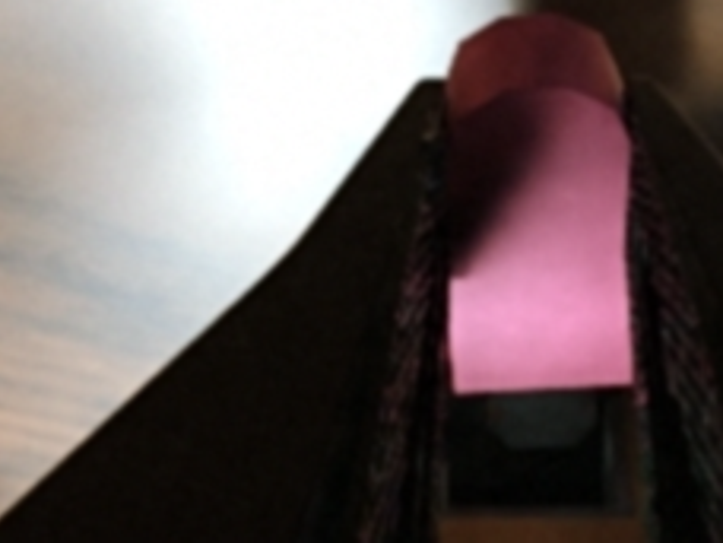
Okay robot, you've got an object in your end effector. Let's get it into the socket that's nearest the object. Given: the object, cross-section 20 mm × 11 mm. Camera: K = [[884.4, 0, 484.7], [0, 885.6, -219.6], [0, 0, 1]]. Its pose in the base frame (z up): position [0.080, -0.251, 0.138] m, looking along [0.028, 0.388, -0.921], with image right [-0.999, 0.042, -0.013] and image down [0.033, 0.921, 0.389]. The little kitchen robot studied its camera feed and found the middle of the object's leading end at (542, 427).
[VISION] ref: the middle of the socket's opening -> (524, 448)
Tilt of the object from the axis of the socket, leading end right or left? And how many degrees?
1 degree right

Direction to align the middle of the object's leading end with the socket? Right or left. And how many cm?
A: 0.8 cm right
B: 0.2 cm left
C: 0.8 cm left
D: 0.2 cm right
B

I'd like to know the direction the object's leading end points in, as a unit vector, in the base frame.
[0.00, 1.00, -0.01]

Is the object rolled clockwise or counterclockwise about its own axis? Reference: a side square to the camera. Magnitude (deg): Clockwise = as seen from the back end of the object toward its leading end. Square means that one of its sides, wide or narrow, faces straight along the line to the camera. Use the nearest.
3 degrees counterclockwise

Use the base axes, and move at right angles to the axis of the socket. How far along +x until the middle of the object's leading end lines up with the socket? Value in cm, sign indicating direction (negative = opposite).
0.2

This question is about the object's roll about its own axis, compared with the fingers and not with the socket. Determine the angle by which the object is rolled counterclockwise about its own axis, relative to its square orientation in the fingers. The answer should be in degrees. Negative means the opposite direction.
3

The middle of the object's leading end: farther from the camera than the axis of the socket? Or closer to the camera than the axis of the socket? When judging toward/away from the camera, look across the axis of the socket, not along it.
farther

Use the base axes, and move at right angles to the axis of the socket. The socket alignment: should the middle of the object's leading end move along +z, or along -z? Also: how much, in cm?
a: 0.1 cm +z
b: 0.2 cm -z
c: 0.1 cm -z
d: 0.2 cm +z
d

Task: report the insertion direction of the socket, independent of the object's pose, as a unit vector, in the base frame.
[0.01, 1.00, 0.00]

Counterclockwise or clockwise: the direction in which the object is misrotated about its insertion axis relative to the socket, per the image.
counterclockwise

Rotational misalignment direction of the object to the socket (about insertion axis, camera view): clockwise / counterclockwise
counterclockwise

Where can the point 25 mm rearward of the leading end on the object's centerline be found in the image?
(538, 288)

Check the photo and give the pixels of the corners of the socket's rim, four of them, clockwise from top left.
(440, 397), (605, 396), (617, 506), (434, 506)

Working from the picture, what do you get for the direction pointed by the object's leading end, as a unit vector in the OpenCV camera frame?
[0.04, 0.92, 0.40]

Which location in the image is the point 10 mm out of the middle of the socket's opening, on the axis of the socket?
(523, 395)

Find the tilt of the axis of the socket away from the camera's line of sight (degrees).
30

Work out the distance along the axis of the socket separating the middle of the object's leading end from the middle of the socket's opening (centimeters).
0.1

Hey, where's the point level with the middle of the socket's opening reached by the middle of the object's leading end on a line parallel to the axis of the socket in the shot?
(542, 432)
